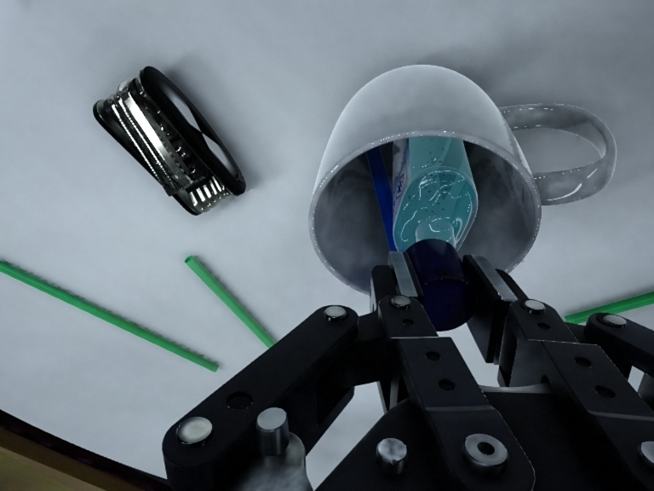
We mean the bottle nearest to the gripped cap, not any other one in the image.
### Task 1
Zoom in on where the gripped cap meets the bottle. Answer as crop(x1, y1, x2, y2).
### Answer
crop(340, 150, 520, 330)
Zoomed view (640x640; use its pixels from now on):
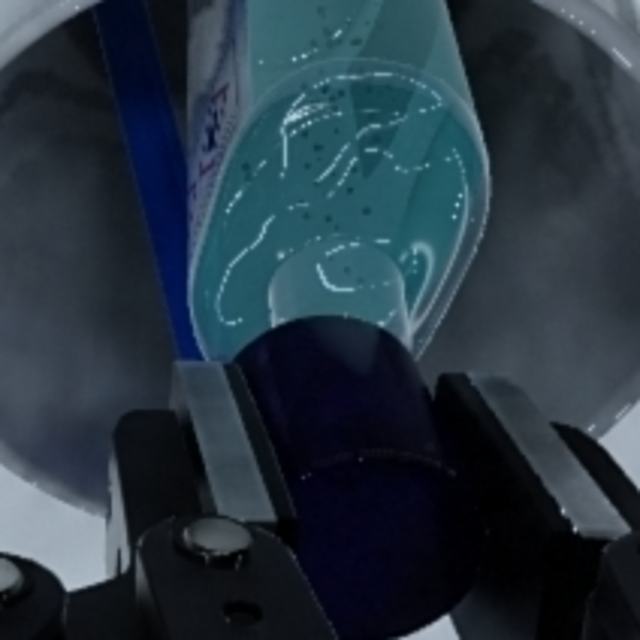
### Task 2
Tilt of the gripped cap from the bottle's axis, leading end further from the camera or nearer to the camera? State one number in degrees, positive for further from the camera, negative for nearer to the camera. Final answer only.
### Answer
10
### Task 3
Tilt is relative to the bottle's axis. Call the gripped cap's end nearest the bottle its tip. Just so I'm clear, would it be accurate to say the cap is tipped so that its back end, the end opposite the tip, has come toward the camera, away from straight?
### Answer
Yes
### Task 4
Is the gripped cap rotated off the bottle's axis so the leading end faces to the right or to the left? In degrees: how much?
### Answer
7° left
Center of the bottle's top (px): (338, 294)
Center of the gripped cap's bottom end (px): (317, 402)
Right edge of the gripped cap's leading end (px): (422, 387)
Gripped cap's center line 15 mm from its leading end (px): (342, 485)
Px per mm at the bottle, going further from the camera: 6.6
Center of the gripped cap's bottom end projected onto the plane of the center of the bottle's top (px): (308, 299)
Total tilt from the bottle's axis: 12°
